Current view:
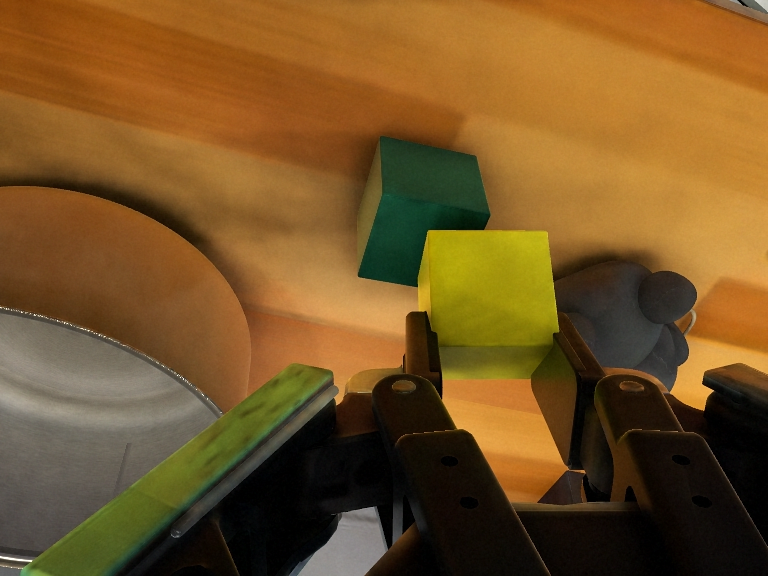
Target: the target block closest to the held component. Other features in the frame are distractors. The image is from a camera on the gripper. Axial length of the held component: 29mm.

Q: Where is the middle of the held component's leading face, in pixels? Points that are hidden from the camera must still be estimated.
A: [477, 255]
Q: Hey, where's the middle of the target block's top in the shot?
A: [421, 247]
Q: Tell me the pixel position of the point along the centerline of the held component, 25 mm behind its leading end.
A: [484, 347]
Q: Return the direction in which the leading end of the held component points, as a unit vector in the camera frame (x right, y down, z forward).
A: [-0.01, -0.92, 0.39]
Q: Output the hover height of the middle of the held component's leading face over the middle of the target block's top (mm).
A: 7.5 mm
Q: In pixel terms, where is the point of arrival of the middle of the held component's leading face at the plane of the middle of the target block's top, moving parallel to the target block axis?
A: [474, 236]
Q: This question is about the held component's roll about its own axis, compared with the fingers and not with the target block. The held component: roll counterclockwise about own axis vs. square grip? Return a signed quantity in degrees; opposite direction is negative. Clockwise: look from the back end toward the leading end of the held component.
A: -0.7
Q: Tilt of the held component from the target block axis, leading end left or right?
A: right
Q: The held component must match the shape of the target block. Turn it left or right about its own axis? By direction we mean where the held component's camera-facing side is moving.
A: right
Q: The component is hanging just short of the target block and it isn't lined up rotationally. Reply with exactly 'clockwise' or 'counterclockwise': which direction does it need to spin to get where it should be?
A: clockwise
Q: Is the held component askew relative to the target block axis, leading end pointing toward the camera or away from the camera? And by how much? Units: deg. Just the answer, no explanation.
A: toward, 24.2 deg
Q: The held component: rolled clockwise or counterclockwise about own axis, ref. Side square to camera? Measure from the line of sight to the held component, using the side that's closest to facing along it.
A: clockwise
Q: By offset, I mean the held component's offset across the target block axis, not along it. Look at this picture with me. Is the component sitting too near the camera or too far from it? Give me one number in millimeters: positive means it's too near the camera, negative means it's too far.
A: +0.8 mm
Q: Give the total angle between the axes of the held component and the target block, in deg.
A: 24.7 deg
